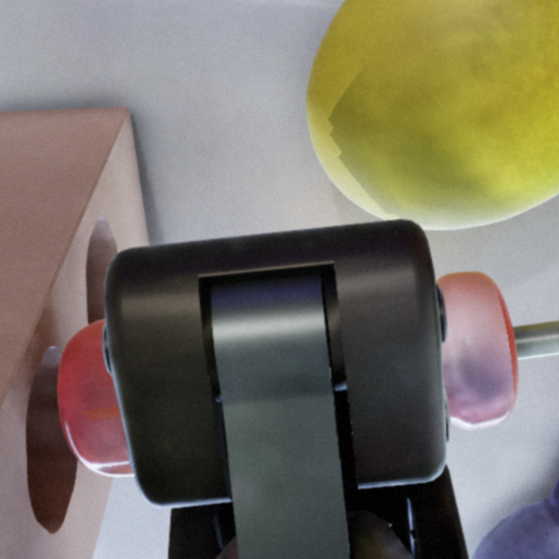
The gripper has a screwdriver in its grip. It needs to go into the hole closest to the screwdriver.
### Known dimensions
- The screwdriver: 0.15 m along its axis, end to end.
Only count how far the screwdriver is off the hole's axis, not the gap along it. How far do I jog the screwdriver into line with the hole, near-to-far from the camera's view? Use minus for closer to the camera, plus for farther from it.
+1.8 mm
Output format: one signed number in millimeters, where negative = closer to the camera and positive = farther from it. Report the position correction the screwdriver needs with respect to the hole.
1.8
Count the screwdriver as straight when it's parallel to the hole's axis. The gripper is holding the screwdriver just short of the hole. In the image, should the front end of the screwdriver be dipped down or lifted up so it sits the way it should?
up
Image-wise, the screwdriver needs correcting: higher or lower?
Lower
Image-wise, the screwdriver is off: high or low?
High
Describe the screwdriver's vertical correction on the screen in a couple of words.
Move it down
